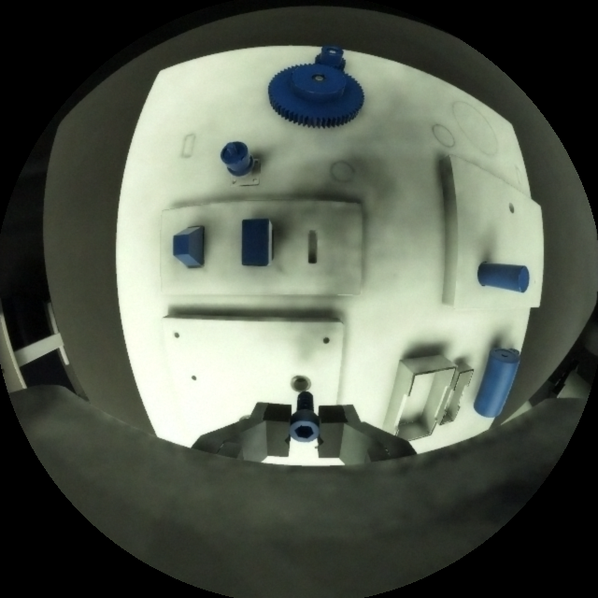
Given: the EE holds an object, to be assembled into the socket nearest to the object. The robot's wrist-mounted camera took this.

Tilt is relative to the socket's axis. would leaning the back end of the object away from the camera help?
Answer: yes
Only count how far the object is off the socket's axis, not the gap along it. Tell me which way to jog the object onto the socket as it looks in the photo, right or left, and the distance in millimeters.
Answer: Left, 1.9 millimeters
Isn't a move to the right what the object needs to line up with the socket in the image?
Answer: No
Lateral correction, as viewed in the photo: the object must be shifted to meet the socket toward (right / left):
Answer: Left
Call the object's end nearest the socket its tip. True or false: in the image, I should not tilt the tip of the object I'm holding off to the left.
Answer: False
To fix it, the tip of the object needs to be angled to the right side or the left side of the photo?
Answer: It needs to be angled to the left side.
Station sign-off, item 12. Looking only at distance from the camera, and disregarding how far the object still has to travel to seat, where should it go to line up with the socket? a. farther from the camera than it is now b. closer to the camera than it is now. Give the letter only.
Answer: a
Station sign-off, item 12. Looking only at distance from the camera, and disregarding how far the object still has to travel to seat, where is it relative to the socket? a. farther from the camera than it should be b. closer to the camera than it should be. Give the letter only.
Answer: b
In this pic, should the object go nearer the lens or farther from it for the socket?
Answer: Farther
